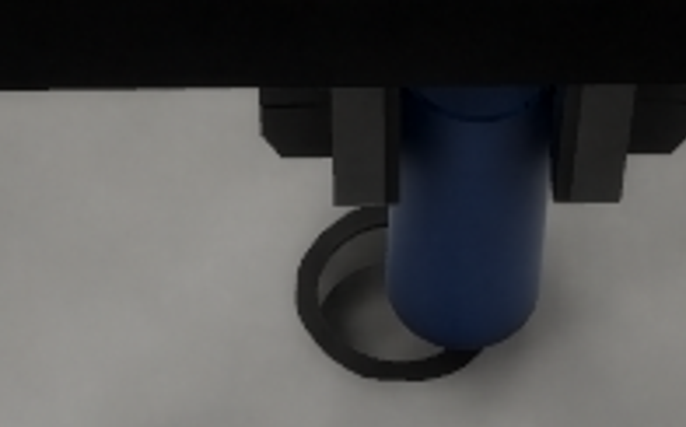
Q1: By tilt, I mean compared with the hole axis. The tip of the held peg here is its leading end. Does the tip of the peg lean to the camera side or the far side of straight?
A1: It leans to the far side, by 4.0°.

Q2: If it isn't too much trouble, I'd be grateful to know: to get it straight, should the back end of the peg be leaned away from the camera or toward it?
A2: Away

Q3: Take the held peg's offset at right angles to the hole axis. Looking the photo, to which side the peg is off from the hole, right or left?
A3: Right

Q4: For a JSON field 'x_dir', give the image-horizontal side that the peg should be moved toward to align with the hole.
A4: left

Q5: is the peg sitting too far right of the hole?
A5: yes
